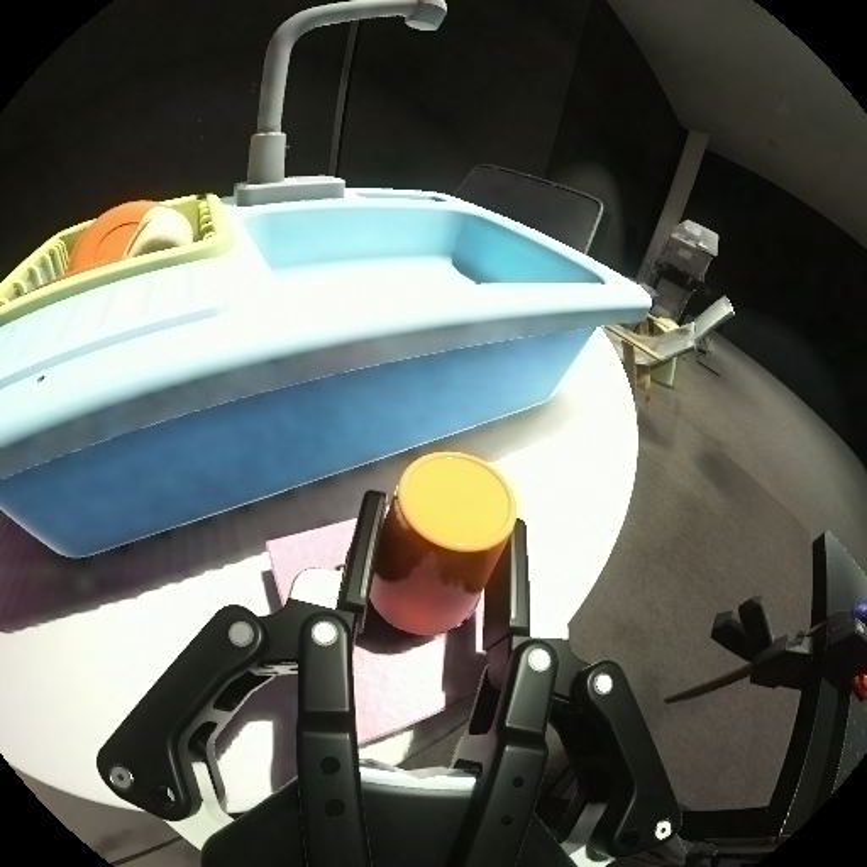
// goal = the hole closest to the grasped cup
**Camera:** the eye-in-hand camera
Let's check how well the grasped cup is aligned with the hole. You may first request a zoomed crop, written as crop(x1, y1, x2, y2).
crop(320, 460, 540, 680)
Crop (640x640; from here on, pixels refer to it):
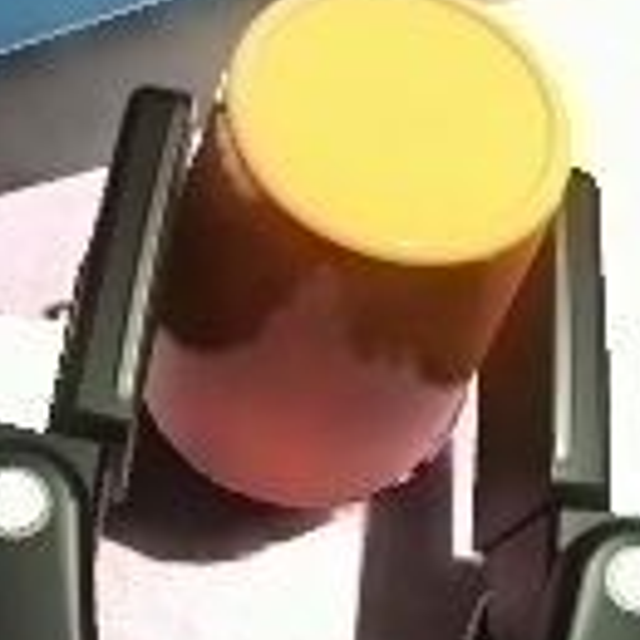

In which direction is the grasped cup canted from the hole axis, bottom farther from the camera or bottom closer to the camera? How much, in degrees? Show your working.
If it were straight, the grasped cup would be seen about 24° from end-on
It's seen about 25° from end-on
Its upper end leans 25 - 24 = 1° farther from the camera, so its bottom points closer to the camera
Answer: closer, 1 degree

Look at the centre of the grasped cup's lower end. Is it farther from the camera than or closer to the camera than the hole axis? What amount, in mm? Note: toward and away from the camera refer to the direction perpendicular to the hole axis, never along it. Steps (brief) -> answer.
Bottom at (299, 353), hole at (301, 340)
Gap along the axis ≈ 1.3 mm
Pushed straight in, it lands at (297, 357)
Its miss has a component of 17.1 px closer to the camera
Scale that way ≈ 7.13 px/mm
Offset = 17.1 / 7.13 = 2.4 mm
Answer: closer, 2.4 mm

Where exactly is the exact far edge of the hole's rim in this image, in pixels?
(354, 204)

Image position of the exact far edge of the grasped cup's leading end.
(348, 227)

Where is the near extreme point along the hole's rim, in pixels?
(238, 495)

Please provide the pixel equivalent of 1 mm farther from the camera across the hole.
7.1

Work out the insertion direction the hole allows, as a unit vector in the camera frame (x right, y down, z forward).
[-0.17, 0.71, 0.69]

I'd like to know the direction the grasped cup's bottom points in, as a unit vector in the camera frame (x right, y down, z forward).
[-0.19, 0.72, 0.67]

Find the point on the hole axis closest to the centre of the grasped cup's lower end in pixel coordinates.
(303, 336)
